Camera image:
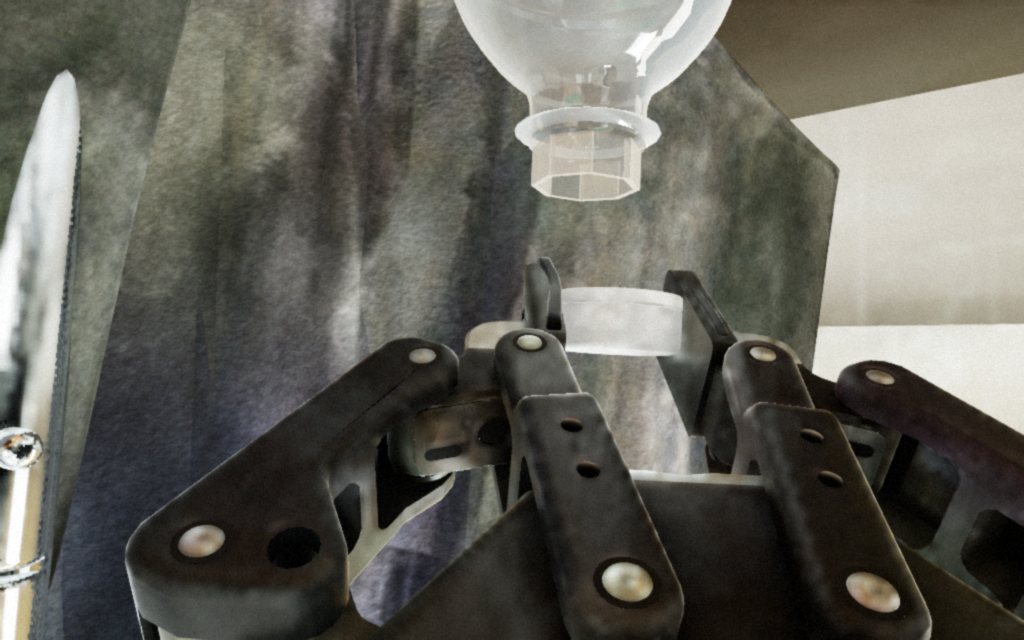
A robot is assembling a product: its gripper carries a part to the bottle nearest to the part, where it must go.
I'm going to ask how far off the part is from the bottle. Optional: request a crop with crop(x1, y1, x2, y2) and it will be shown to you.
crop(460, 110, 730, 380)
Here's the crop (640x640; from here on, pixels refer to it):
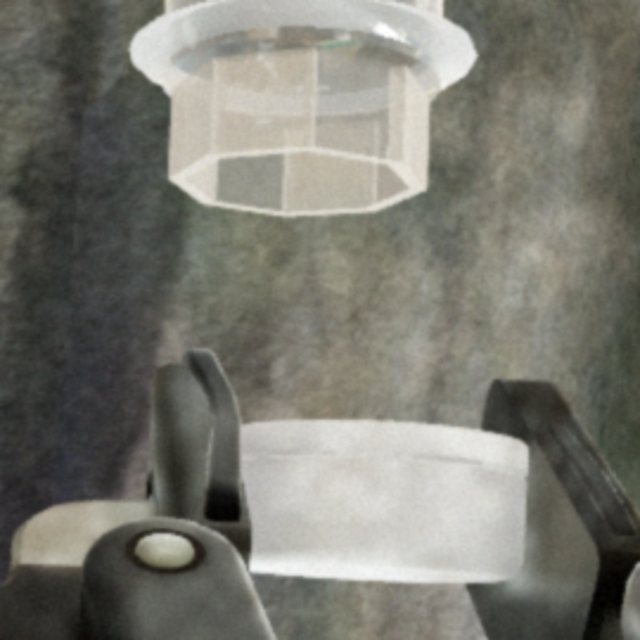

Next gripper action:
Move the part 7.3 mm left and 5.4 mm toward the camera. Then slide it straight on.

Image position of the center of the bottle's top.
[298, 184]

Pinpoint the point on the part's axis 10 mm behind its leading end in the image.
[364, 549]

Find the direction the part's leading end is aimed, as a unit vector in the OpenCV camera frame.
[0.06, -0.99, 0.09]

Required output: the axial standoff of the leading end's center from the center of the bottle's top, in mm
22.6

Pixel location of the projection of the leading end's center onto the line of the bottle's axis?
[289, 431]

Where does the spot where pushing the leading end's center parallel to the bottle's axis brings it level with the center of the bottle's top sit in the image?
[377, 201]

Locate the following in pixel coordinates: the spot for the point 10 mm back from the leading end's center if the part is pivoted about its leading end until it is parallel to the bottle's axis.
[366, 549]

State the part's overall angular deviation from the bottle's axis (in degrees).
1
